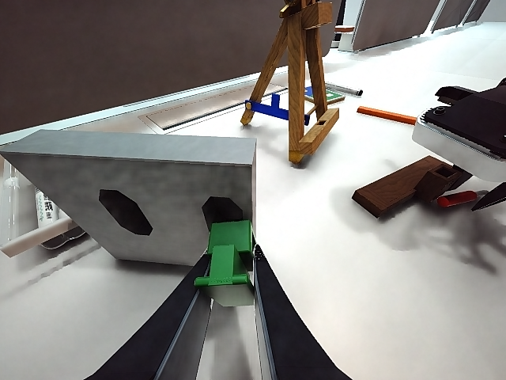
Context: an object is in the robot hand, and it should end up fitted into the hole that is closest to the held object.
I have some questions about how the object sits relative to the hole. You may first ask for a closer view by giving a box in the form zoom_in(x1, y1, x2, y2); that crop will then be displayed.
zoom_in(160, 160, 350, 350)
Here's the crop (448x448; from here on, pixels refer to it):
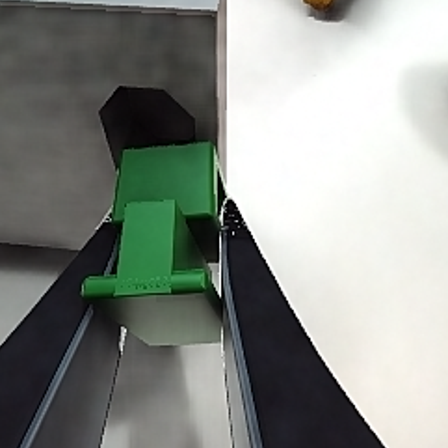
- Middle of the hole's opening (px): (152, 148)
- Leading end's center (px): (178, 171)
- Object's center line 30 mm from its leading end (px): (172, 302)
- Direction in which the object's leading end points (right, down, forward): [-0.02, -0.75, 0.66]
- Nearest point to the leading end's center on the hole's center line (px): (147, 168)
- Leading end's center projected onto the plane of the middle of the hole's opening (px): (182, 151)
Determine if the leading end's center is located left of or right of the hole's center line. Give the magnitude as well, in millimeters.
Right, 8.0 mm
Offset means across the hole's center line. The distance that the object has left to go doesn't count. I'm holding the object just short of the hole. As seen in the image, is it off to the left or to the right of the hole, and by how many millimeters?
To the right, 8.0 mm
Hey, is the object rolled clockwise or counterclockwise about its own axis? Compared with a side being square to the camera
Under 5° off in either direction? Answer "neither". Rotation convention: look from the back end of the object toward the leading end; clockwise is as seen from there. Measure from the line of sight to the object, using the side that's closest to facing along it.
Counterclockwise
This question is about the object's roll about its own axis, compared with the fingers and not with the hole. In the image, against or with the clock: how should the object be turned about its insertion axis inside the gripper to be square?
with the clock
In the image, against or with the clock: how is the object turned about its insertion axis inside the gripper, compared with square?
against the clock
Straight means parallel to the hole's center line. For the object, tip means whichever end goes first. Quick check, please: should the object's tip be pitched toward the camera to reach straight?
No
